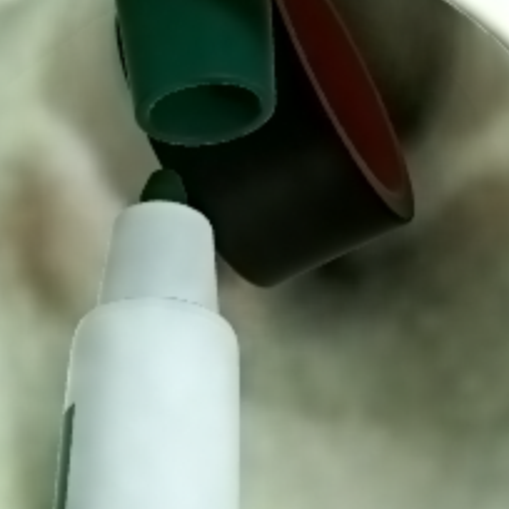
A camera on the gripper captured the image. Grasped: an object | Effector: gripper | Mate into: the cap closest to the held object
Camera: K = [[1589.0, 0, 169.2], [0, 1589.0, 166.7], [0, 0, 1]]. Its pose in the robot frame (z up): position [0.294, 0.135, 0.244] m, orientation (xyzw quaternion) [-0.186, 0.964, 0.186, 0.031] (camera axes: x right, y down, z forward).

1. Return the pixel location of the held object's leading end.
(165, 175)

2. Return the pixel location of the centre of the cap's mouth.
(205, 113)

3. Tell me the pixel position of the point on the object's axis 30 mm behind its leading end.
(151, 416)

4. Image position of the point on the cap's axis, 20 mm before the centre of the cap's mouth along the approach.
(217, 269)

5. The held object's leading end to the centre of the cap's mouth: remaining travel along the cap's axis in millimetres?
9.8 mm

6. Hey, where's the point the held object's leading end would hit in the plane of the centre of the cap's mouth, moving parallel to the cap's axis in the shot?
(160, 100)

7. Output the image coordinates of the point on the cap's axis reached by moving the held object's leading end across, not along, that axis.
(211, 188)

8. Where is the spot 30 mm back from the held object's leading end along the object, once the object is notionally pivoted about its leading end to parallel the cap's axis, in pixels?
(181, 433)

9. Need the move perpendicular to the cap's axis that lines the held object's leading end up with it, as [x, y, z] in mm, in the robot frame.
[-5.5, 0.6, -3.3]

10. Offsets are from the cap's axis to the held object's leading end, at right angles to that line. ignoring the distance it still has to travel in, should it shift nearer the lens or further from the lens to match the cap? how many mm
further from the lens, 3.9 mm

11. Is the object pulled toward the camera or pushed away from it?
pulled

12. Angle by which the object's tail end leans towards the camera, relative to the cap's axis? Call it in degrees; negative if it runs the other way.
9

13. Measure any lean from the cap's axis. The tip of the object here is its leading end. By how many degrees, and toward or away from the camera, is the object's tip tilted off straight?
9 degrees, away from the camera.

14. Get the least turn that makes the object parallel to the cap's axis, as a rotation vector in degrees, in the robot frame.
[-7, -8, 2]

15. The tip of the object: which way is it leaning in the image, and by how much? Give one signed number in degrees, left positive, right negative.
-5°

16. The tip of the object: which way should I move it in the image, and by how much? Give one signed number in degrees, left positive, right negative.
5°
